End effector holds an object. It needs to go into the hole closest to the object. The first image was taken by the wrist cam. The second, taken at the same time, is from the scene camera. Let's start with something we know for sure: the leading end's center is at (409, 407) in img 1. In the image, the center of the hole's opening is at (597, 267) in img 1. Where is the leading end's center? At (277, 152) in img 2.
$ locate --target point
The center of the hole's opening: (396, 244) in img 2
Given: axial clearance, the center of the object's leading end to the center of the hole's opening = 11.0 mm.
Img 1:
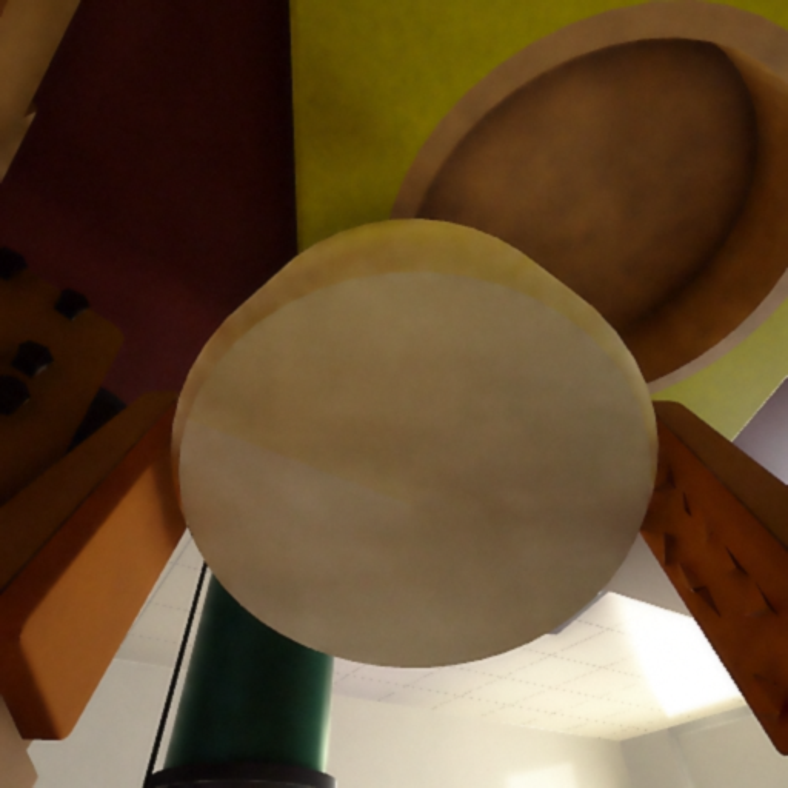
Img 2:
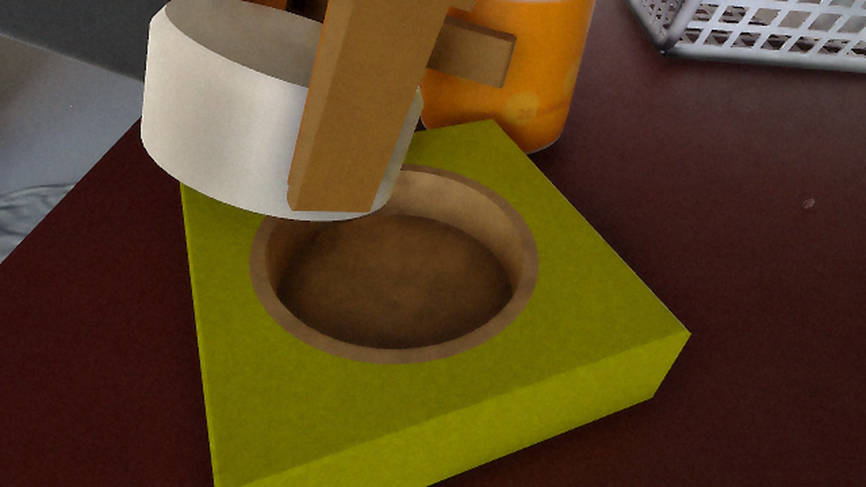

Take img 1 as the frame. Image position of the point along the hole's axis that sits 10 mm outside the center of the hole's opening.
(621, 310)
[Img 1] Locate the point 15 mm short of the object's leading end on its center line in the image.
(411, 462)
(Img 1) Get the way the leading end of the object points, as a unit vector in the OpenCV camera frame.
[0.01, -0.40, 0.91]
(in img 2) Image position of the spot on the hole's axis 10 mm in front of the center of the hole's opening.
(397, 206)
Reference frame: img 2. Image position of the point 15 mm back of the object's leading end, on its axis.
(293, 86)
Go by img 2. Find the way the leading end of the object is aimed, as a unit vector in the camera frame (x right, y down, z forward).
[-0.35, 0.80, 0.49]
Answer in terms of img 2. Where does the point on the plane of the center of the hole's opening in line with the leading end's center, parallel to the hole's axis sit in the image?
(284, 193)
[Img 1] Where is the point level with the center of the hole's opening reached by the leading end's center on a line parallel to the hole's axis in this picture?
(407, 357)
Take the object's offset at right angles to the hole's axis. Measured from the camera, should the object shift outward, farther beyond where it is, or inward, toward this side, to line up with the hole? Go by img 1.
Inward
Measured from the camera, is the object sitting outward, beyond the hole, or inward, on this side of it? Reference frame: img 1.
Outward
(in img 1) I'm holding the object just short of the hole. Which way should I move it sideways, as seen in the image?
Right.
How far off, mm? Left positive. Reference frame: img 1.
29.6 mm
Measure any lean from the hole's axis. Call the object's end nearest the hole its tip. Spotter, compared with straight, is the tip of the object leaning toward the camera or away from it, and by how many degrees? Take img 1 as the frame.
Away from the camera, 20°
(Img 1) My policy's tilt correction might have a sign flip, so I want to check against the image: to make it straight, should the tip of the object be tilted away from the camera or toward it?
The tip should be tilted toward the camera.
